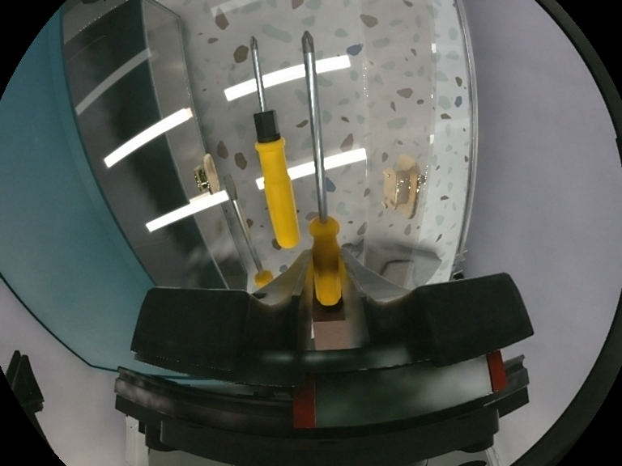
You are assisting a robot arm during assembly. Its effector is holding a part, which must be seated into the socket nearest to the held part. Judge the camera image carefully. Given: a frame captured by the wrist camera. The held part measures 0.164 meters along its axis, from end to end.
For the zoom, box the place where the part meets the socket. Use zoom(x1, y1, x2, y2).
zoom(270, 220, 390, 340)
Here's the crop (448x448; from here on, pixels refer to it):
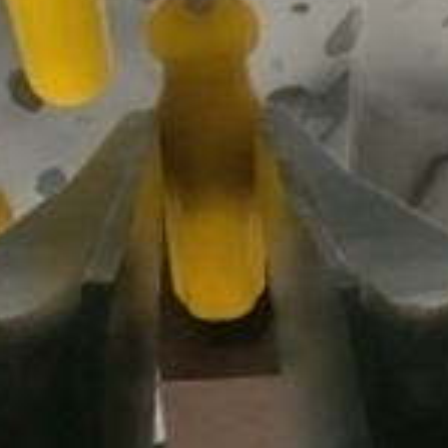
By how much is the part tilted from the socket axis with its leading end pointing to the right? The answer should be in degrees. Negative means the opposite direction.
1
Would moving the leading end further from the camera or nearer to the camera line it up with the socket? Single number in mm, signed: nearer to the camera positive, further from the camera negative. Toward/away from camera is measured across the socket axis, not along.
2
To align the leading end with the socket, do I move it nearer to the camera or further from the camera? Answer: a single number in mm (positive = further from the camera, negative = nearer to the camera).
-2
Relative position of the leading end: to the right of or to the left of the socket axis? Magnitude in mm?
Left, 2 mm
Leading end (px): (219, 288)
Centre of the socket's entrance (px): (229, 311)
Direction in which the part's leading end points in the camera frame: [0.09, 0.80, 0.60]
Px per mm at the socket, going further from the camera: 4.0
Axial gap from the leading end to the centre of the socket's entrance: 5 mm
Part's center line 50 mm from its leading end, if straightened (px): (213, 96)
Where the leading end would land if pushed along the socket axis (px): (220, 303)
